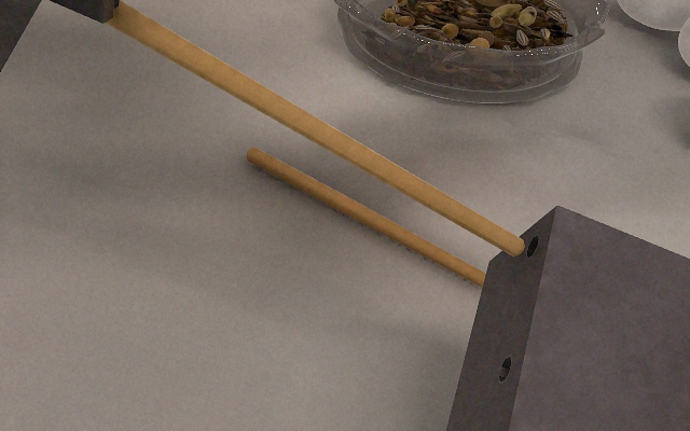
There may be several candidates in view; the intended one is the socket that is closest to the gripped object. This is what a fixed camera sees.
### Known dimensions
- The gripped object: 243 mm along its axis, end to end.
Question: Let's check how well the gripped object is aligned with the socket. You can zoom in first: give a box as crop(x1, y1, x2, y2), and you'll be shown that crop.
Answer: crop(430, 170, 570, 310)
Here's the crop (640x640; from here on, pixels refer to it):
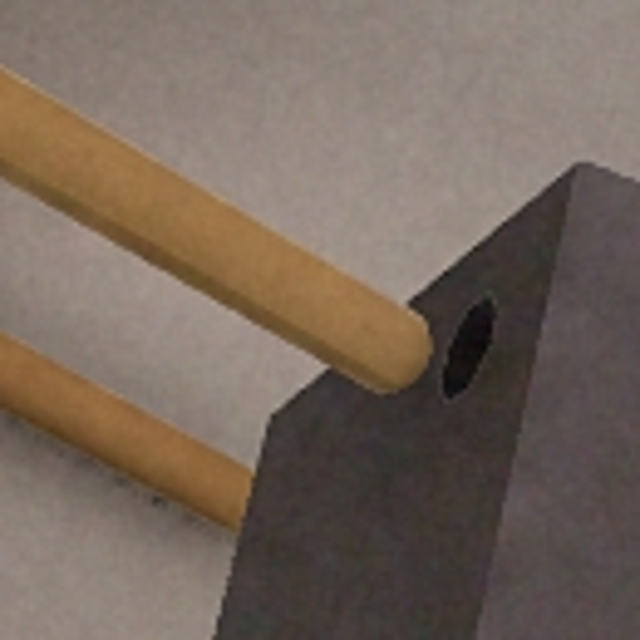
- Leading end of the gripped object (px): x=417, y=365
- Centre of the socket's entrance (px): x=468, y=348
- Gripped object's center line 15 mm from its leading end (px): x=182, y=227
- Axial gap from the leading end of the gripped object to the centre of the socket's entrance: 3.0 mm
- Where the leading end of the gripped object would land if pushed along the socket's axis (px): x=467, y=385
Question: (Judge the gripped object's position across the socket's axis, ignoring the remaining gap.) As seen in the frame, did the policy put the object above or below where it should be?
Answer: Below
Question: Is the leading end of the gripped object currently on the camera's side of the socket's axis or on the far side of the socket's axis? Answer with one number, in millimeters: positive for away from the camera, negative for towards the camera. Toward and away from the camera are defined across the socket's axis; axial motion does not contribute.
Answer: -2.4
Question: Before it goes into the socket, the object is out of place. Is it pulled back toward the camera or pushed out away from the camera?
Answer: Pulled back
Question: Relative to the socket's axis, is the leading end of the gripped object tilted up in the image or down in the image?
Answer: Down
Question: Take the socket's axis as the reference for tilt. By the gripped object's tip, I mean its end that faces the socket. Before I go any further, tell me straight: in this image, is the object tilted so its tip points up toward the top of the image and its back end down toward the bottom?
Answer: No
